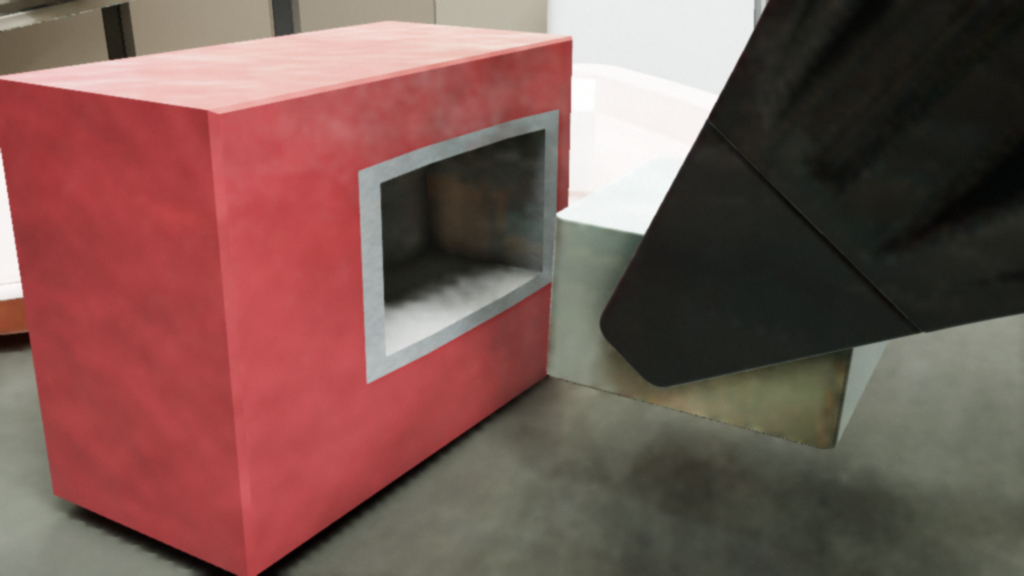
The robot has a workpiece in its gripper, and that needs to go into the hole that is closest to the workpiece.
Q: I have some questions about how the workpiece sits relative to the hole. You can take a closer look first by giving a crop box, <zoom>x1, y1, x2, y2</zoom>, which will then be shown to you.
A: <zoom>300, 0, 810, 510</zoom>
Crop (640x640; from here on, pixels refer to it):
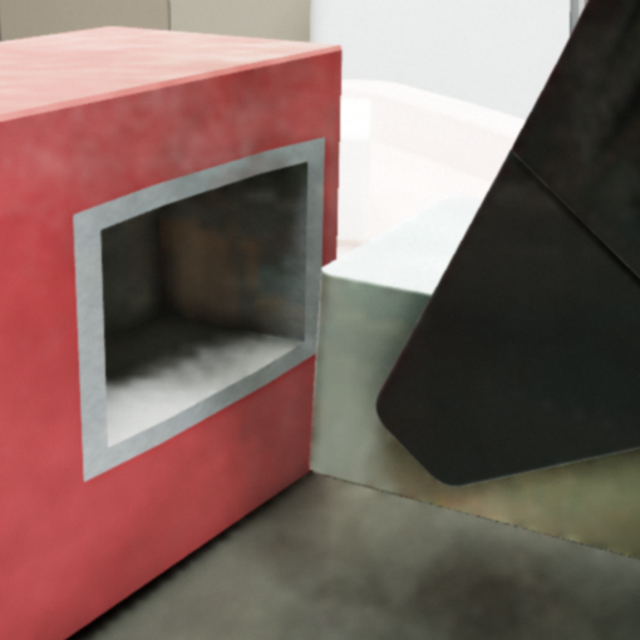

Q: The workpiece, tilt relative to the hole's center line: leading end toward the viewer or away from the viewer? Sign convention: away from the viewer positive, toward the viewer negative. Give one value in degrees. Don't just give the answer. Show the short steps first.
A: Leading end at (383, 320)
10 mm back along its center line: (468, 338)
If it were straight, that would be at (466, 336)
The difference has a component of 3.2 px away from the viewer
At about 3.49 px/mm, that's 3.2 / 3.49 = 0.9 mm
Its rear end leans asin(0.9 / 10) = 5° that way, so its leading end points toward the viewer
Final answer: -5

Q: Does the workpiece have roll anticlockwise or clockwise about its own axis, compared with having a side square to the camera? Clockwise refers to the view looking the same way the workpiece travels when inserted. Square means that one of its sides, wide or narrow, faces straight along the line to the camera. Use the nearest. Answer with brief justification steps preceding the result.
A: Across its leading end, its midline runs from (375, 408) to (390, 227)
Square to the camera, that would run from (363, 414) to (403, 225)
So it's rolled about 21° anticlockwise
Final answer: Anticlockwise

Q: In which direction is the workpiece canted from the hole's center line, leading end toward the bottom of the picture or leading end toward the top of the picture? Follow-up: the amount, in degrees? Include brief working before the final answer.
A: Leading end at (383, 320)
10 mm back along its center line: (468, 338)
If it were straight, that would be at (466, 336)
The difference has a component of 1.2 px toward the bottom of the picture
At about 9.31 px/mm, that's 1.2 / 9.31 = 0.1 mm
Its rear end leans asin(0.1 / 10) = 1° that way, so its leading end points toward the top of the picture
Final answer: Up, 1 degree

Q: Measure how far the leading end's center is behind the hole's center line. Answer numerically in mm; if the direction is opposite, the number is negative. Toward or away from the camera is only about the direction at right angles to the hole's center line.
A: 8.4

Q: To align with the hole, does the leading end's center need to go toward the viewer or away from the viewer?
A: Toward
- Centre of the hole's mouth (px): (215, 293)
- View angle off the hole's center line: 58 degrees
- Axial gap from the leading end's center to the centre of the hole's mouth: 16.8 mm
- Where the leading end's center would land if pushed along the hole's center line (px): (254, 295)
